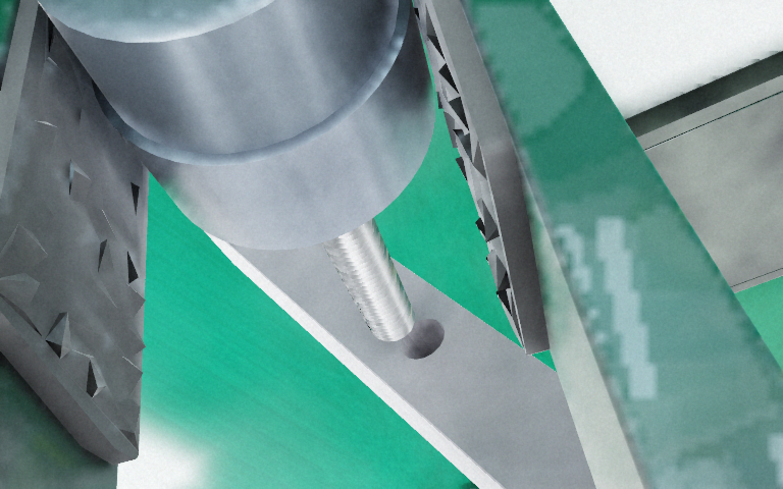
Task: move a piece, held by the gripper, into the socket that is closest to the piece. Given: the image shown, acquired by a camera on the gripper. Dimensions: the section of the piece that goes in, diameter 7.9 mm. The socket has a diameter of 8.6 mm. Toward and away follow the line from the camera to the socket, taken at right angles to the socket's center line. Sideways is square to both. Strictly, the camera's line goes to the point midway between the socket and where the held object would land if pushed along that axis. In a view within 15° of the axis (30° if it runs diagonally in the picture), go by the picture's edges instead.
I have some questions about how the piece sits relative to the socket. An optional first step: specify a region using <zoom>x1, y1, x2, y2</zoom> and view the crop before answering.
<zoom>220, 160, 480, 420</zoom>
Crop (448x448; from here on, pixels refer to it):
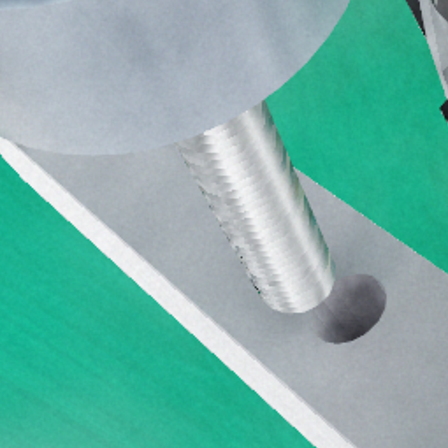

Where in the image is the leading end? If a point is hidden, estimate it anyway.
[295, 274]

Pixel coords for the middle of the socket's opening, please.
[348, 308]

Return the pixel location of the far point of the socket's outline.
[330, 284]

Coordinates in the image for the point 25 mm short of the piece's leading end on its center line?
[240, 162]

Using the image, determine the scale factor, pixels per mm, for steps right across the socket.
9.7

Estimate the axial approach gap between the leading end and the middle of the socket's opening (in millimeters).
11

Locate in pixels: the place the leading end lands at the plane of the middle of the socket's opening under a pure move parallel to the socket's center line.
[345, 339]

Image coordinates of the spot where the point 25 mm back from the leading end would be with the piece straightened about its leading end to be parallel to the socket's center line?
[167, 110]

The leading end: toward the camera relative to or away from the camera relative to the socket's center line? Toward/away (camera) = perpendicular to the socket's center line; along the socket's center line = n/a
Toward

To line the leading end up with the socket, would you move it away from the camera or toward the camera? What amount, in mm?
3 mm away

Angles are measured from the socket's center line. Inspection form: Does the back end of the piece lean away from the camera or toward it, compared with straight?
The back end leans 22° toward the camera.

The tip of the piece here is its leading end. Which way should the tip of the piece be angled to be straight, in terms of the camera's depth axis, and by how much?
Toward the camera, 22°

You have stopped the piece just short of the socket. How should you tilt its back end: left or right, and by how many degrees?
Left, 5°

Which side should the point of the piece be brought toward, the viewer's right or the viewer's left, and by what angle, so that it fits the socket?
The viewer's right, 5°
